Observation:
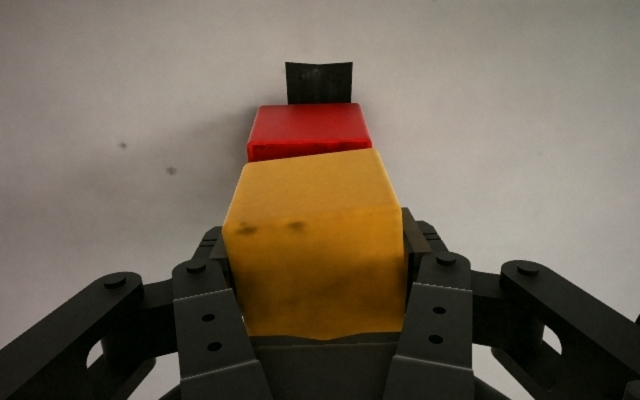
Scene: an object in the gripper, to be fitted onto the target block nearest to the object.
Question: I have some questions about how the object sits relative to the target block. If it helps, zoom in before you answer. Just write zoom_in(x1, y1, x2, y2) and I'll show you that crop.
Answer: zoom_in(190, 90, 450, 350)
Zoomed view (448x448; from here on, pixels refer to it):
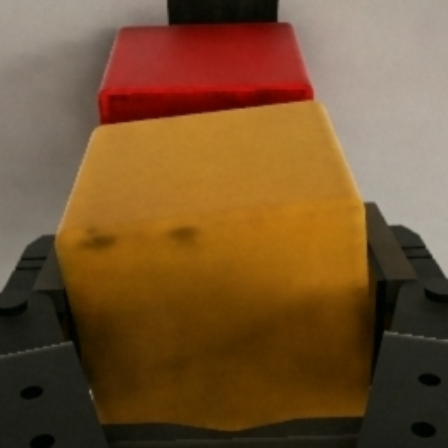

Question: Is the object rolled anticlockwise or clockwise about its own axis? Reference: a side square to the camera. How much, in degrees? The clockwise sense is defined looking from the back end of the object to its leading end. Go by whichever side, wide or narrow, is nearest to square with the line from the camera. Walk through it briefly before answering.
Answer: Across its leading end, its midline runs from (113, 224) to (328, 199)
Square to the camera, that would run from (112, 216) to (329, 208)
So it's rolled about 5° anticlockwise
Final answer: 5 degrees anticlockwise

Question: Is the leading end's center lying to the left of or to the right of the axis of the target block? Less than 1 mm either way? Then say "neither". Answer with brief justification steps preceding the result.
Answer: Leading end at (220, 212), target block at (208, 187)
Gap along the axis ≈ 10.6 mm
Pushed straight on, it lands at (219, 188)
Its miss has a component of 11.0 px to the right
Scale that way ≈ 4.41 px/mm
Offset = 11.0 / 4.41 = 2.5 mm
Final answer: Right

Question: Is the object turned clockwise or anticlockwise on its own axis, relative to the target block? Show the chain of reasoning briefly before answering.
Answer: Across its leading end, its midline runs from (113, 224) to (328, 199)
Matched to the target block, that would run from (111, 215) to (329, 208)
So it's rolled about 5° anticlockwise
Final answer: Anticlockwise

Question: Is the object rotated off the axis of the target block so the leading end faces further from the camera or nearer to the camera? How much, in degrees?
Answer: 4 degrees further

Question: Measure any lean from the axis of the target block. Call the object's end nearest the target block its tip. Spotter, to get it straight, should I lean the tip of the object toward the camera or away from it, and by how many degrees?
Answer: Toward the camera, 4°

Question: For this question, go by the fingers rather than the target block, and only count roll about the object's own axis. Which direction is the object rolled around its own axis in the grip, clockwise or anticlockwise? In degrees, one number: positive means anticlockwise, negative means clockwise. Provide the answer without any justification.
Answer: 6

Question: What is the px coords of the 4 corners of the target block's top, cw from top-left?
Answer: (96, 94), (314, 88), (307, 269), (116, 275)

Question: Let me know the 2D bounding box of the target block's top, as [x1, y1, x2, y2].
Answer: [96, 88, 314, 275]

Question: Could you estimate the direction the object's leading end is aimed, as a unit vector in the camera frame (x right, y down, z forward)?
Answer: [-0.02, -0.44, 0.90]

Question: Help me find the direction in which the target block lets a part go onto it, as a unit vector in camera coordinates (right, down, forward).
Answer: [-0.02, -0.49, 0.87]
